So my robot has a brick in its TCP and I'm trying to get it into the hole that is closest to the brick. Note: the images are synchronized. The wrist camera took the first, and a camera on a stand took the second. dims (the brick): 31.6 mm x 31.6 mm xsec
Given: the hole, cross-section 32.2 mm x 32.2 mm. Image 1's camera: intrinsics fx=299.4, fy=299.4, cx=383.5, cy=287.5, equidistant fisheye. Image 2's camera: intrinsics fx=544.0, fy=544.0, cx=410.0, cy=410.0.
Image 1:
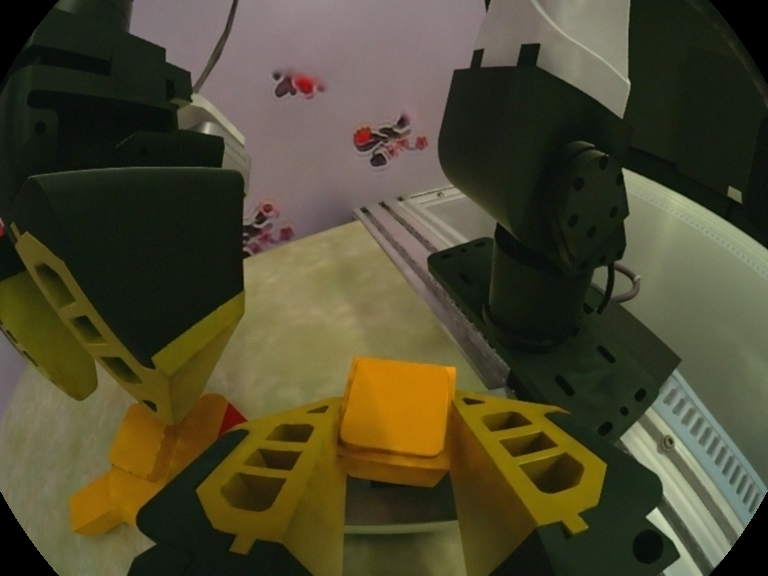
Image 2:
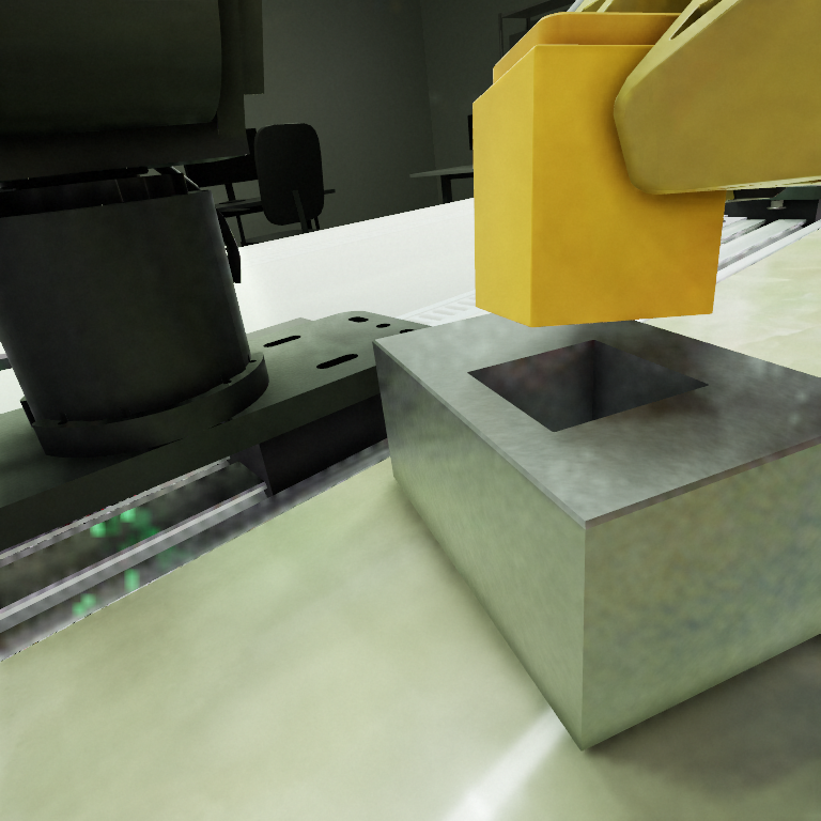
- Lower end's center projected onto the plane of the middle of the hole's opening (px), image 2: (578,373)
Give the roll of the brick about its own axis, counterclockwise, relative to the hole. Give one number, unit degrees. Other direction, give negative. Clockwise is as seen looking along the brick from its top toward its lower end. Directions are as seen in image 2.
-10
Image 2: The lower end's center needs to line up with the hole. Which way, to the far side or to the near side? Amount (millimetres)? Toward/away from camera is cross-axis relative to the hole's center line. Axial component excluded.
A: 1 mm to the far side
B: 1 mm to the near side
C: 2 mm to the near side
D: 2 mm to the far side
C
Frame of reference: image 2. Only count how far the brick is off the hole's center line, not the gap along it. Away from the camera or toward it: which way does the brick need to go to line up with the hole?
toward
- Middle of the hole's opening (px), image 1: (397,452)
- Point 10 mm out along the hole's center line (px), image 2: (577,328)
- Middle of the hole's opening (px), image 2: (577,378)
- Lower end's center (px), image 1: (397,444)
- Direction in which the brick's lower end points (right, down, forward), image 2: [0.05, 0.95, 0.29]
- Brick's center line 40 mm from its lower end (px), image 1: (397,407)
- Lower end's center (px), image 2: (579,310)
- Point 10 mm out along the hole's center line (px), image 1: (394,443)
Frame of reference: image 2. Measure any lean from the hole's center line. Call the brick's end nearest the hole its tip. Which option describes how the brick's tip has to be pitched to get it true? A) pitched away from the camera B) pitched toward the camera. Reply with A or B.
A
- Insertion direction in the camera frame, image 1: [0.15, 0.77, 0.61]
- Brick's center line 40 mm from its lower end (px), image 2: (589,67)
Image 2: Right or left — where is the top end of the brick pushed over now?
It is pushed over to the right.
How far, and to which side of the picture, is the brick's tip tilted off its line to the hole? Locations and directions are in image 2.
2° to the left
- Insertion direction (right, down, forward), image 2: [0.12, 0.90, 0.42]
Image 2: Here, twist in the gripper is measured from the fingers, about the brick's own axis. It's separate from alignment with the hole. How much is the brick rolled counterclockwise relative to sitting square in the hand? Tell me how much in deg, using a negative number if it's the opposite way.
-11
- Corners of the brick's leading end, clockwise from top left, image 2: (474,307), (614,297), (713,314), (530,327)
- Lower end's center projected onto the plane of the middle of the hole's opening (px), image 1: (400,455)
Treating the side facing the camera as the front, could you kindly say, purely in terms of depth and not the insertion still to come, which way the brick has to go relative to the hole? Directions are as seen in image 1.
Toward the back
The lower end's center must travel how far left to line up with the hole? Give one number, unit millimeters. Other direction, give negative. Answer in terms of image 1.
1
